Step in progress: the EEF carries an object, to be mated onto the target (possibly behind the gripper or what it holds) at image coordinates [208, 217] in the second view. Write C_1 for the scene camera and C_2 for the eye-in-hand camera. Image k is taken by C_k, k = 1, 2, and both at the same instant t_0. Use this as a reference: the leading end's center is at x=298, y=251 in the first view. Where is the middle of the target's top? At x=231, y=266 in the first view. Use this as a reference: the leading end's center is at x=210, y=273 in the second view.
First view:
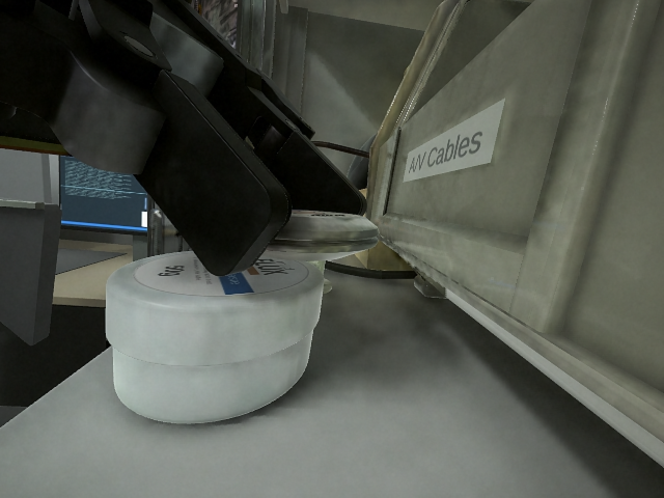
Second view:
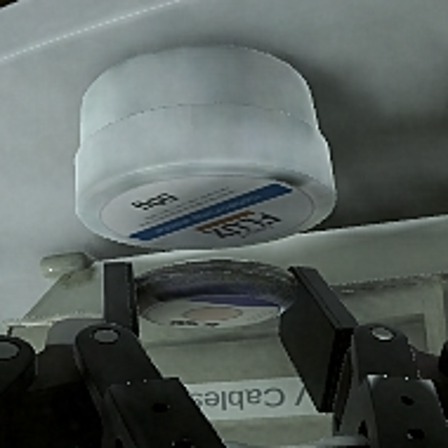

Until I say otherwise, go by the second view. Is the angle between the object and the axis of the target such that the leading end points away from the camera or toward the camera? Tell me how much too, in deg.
away, 2.2°
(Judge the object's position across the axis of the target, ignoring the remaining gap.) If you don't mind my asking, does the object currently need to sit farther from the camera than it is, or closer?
closer
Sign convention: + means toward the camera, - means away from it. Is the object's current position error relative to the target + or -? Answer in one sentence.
The error is -.
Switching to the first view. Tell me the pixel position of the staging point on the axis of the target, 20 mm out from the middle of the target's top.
x=234, y=198
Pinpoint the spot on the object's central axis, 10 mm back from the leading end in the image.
x=300, y=214
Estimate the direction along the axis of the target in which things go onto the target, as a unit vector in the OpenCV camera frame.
[-0.10, 0.98, 0.16]
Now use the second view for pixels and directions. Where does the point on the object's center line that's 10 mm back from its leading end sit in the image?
x=212, y=311
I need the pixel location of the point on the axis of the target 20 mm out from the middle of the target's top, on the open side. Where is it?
x=214, y=303
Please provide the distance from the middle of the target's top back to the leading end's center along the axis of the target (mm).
7.6 mm
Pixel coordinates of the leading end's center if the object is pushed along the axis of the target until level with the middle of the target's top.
x=209, y=244
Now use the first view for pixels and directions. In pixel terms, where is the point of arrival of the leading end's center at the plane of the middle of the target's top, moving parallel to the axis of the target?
x=296, y=277
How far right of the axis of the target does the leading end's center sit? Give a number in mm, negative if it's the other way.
18.5
